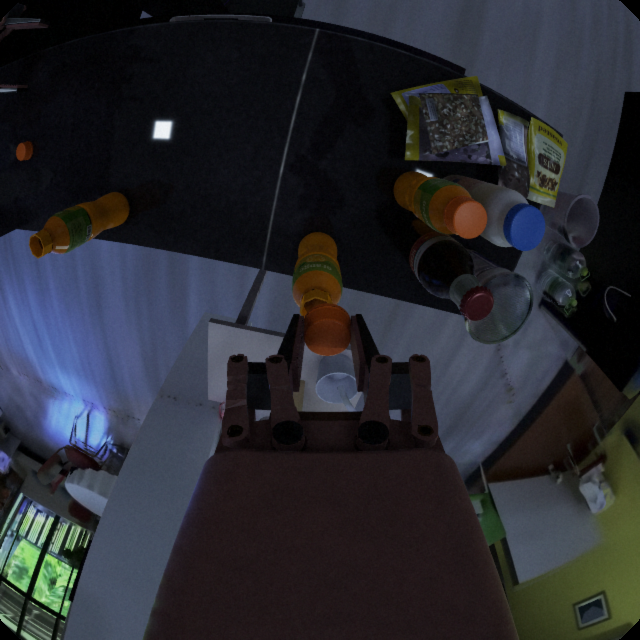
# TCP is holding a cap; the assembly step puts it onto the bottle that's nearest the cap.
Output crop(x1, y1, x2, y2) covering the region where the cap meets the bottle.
crop(260, 250, 380, 370)
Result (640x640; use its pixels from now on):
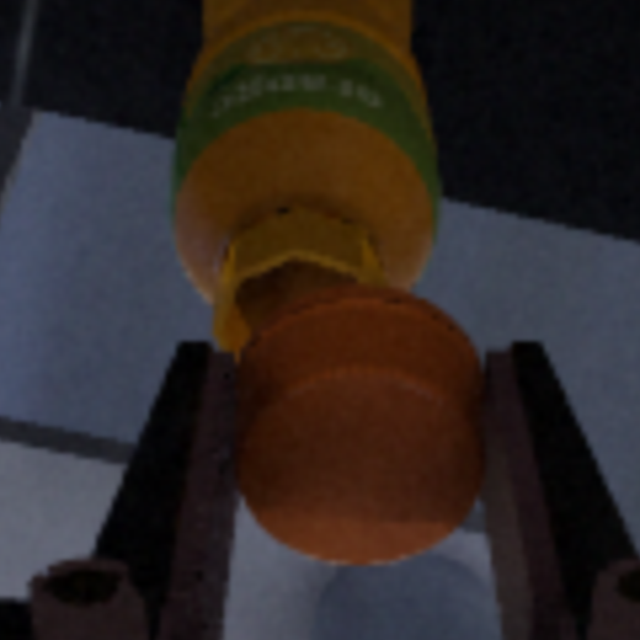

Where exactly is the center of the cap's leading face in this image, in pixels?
(358, 391)

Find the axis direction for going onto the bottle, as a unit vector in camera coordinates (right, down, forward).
[0.00, -0.52, 0.85]

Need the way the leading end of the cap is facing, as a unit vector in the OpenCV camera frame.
[0.00, -0.57, 0.82]

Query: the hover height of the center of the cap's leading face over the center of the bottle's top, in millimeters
34.7 mm

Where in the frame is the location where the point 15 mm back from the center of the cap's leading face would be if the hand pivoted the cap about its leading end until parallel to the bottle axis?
(361, 458)

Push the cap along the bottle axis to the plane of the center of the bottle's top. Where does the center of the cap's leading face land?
(353, 264)

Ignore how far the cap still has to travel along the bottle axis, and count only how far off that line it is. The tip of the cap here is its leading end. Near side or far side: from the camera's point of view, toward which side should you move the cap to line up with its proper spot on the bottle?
Far side

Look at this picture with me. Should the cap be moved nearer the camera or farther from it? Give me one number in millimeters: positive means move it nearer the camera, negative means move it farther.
-10.7 mm

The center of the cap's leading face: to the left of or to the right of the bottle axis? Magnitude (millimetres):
right, 7.8 mm

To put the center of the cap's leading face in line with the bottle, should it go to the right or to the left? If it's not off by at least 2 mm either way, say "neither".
left

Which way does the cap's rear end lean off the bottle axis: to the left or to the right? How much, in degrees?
0 degrees

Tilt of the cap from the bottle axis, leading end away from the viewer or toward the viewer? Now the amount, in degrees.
toward, 3 degrees

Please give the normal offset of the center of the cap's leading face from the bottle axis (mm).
13.2 mm
